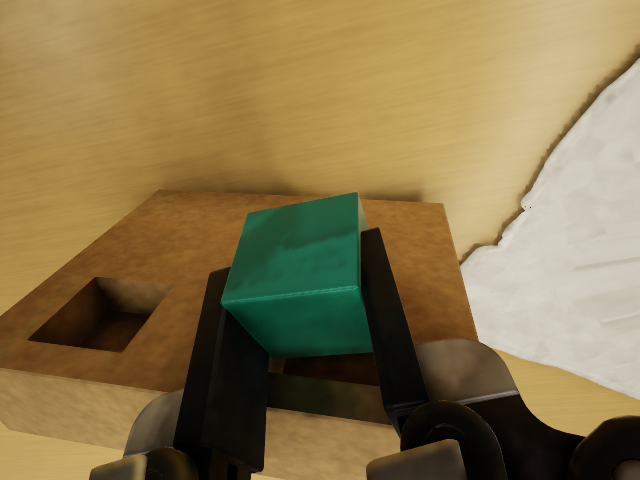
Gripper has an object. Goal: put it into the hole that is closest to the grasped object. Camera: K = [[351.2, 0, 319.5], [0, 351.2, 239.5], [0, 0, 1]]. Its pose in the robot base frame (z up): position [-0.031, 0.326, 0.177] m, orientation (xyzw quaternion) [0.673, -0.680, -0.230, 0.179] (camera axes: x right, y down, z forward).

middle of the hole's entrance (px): (332, 334)
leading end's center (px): (328, 308)
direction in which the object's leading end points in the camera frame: [0.30, 0.66, 0.69]
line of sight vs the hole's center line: 41 deg
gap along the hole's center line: 0.72 cm
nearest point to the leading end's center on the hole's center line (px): (331, 316)
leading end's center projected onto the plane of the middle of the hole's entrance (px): (328, 326)
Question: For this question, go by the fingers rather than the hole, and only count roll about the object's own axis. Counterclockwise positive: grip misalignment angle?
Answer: -8°
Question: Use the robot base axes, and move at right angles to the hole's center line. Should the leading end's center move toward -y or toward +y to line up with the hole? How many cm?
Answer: -y, 0.10 cm
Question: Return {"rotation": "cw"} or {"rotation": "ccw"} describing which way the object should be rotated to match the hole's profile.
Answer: {"rotation": "cw"}
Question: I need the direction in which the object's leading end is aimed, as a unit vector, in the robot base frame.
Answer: [-0.94, -0.26, -0.23]
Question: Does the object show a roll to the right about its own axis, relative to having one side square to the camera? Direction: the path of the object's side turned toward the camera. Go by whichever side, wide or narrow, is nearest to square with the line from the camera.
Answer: no
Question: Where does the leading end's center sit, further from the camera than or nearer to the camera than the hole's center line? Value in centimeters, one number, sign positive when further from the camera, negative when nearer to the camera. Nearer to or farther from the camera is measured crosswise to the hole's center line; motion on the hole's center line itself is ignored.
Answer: 0.29
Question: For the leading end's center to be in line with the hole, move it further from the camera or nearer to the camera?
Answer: nearer
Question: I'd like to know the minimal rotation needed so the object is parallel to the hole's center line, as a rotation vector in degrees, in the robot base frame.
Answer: [0, 13, -15]
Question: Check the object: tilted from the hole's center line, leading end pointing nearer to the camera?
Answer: no
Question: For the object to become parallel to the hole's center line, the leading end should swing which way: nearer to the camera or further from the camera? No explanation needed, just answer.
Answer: nearer
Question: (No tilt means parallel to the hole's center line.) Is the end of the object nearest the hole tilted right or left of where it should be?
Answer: right
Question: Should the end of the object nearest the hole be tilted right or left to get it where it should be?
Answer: left
